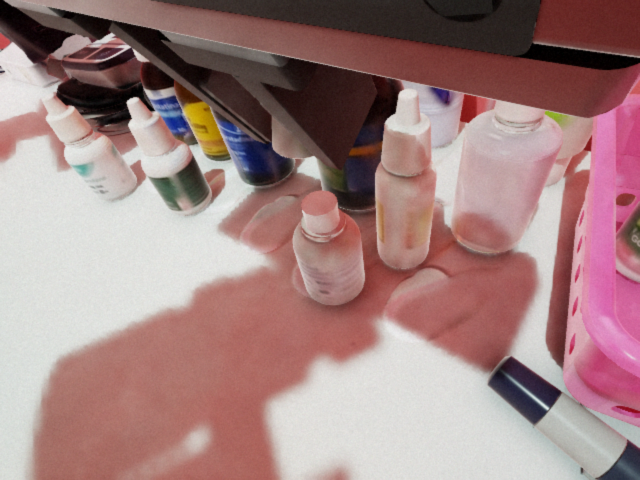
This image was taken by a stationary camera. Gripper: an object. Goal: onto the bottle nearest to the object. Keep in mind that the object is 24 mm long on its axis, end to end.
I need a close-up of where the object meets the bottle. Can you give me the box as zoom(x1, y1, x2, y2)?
zoom(230, 110, 380, 260)
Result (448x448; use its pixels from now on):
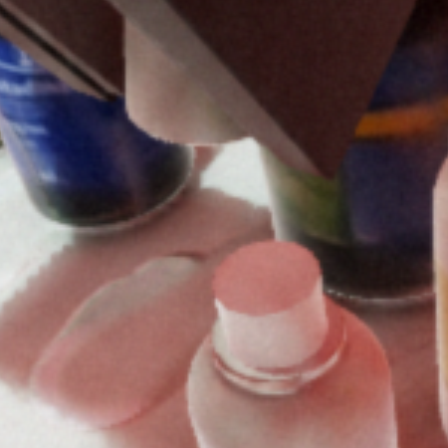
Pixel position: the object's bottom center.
(211, 102)
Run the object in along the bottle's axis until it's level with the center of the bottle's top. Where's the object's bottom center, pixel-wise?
(245, 254)
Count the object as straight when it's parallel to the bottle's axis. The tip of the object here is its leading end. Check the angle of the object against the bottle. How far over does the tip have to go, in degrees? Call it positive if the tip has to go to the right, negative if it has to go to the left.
+7°
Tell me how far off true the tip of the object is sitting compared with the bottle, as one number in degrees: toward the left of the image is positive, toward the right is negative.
7°
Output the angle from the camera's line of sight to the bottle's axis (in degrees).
48°
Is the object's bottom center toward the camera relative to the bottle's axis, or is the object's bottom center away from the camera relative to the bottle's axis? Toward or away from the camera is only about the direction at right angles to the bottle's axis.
Away
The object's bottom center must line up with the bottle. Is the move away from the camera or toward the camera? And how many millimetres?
Toward, 5 mm
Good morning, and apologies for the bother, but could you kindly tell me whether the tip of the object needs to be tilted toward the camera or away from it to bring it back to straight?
Away
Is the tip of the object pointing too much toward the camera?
Yes
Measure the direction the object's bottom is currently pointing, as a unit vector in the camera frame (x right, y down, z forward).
[0.04, 0.70, 0.71]
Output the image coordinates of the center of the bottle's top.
(265, 276)
